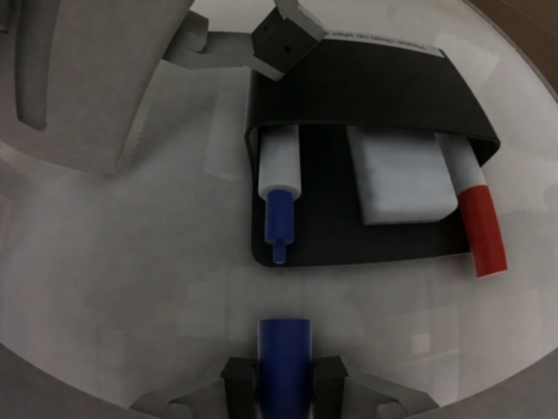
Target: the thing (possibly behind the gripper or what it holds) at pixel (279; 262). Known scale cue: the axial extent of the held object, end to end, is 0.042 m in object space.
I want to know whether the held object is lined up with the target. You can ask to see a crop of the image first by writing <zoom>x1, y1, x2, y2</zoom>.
<zoom>160, 199, 380, 419</zoom>
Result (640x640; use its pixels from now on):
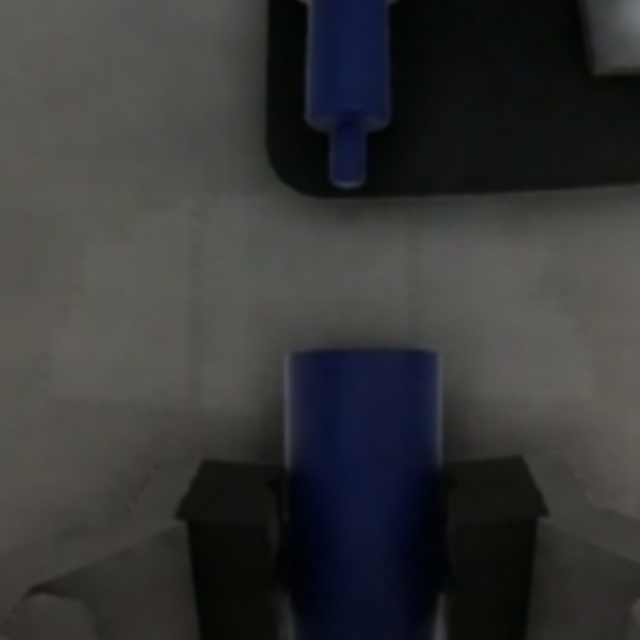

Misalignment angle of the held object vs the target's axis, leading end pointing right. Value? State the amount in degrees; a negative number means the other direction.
0

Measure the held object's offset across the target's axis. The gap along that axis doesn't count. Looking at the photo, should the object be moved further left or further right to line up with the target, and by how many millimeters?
Further left, 2 mm

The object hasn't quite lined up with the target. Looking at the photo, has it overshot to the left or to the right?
It has overshot to the right.

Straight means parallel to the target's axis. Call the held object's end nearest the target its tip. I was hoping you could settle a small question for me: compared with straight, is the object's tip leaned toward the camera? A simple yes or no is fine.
No

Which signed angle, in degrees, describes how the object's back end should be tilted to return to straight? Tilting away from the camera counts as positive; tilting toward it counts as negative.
+8°

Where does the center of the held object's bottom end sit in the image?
(363, 356)

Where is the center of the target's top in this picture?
(347, 184)

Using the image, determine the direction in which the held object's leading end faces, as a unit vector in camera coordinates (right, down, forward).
[0.00, -0.86, 0.52]

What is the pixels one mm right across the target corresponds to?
7.9

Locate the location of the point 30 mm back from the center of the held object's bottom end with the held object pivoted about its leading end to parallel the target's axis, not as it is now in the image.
(365, 584)

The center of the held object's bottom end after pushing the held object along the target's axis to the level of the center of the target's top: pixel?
(360, 184)

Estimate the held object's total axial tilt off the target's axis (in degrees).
8 degrees
